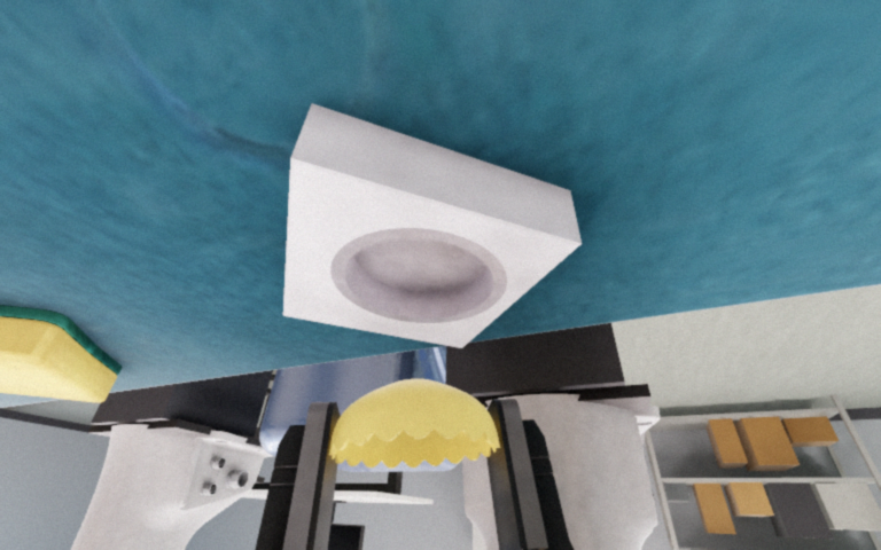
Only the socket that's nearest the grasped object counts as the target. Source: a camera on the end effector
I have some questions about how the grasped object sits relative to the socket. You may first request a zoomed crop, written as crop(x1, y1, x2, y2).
crop(210, 150, 610, 550)
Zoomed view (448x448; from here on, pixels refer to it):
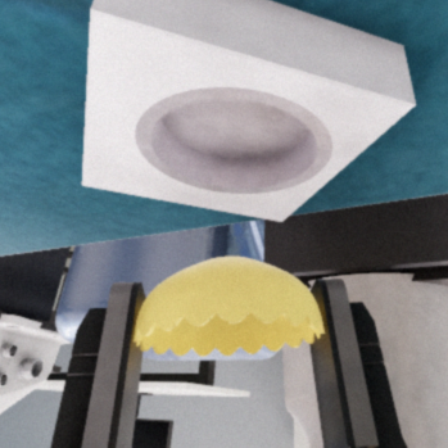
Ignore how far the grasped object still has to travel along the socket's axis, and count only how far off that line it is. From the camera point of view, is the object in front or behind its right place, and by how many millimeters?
Behind, 12 mm
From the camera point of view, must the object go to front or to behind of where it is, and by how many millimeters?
To front, 12 mm
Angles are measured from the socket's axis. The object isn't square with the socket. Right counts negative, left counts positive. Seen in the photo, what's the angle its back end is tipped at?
-6°
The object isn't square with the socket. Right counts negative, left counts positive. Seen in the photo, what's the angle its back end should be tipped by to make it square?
6°
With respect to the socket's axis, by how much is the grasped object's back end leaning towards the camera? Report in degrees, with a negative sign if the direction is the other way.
+1
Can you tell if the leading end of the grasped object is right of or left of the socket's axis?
Right
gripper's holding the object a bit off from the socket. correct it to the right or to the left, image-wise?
to the left
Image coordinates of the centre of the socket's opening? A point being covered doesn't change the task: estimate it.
[234, 150]
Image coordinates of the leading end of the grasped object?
[228, 265]
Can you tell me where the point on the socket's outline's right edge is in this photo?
[316, 157]
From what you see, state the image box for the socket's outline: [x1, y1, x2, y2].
[150, 98, 317, 188]
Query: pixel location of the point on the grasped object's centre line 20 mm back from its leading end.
[230, 343]
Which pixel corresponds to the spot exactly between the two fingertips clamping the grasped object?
[229, 309]
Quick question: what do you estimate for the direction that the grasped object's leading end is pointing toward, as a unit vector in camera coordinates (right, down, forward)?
[-0.06, -0.83, 0.56]
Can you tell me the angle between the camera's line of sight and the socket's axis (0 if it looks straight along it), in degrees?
58°
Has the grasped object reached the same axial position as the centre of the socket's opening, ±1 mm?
No
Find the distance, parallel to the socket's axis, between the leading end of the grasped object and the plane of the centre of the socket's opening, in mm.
30 mm
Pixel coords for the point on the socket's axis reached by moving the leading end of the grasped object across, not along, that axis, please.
[226, 251]
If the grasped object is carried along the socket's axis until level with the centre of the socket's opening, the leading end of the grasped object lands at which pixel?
[235, 170]
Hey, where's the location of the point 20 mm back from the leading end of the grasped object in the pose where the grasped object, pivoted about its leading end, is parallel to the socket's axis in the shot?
[222, 343]
